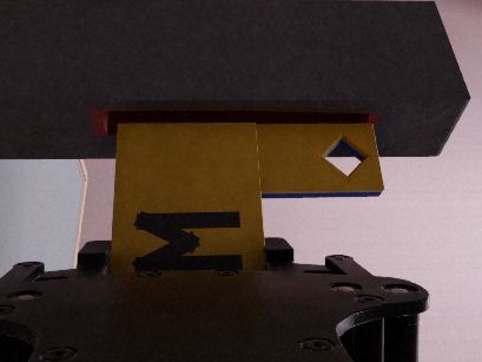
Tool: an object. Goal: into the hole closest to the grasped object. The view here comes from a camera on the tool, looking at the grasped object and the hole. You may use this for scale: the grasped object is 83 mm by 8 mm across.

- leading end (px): (247, 128)
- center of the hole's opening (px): (236, 123)
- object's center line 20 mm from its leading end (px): (250, 183)
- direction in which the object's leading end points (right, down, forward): [-0.05, -0.88, 0.46]
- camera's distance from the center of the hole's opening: 19.2 cm
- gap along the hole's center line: 2.8 mm
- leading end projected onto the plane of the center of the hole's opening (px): (246, 121)
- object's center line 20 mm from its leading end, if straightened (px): (250, 179)
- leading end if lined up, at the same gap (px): (237, 129)
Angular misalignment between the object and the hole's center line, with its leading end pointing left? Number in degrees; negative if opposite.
0
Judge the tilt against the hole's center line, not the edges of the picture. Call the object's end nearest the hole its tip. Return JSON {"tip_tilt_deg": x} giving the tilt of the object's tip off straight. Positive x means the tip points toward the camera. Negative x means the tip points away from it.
{"tip_tilt_deg": 9}
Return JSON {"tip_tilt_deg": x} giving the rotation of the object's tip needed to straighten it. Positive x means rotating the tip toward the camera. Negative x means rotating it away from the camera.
{"tip_tilt_deg": -9}
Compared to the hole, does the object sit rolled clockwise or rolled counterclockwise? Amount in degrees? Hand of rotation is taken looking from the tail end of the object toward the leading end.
1° clockwise
